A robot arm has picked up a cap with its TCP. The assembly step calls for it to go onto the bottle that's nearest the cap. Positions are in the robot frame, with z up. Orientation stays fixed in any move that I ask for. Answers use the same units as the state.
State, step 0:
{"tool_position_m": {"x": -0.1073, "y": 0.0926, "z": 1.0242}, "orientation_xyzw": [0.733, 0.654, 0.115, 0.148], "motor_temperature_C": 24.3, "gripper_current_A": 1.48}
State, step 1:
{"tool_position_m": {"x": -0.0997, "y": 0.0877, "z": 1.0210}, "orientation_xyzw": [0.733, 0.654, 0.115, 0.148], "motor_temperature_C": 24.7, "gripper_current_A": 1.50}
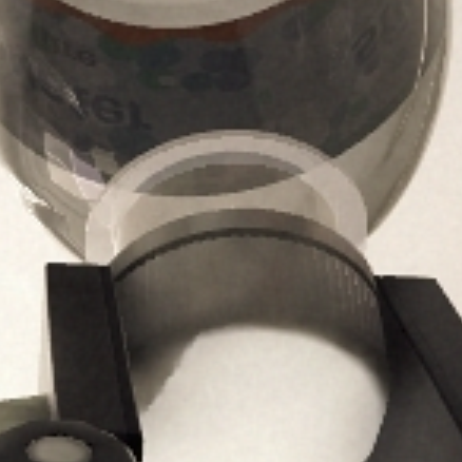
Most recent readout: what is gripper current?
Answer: 1.50 A
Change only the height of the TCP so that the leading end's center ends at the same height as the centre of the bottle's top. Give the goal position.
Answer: {"x": -0.0997, "y": 0.0877, "z": 1.0060}
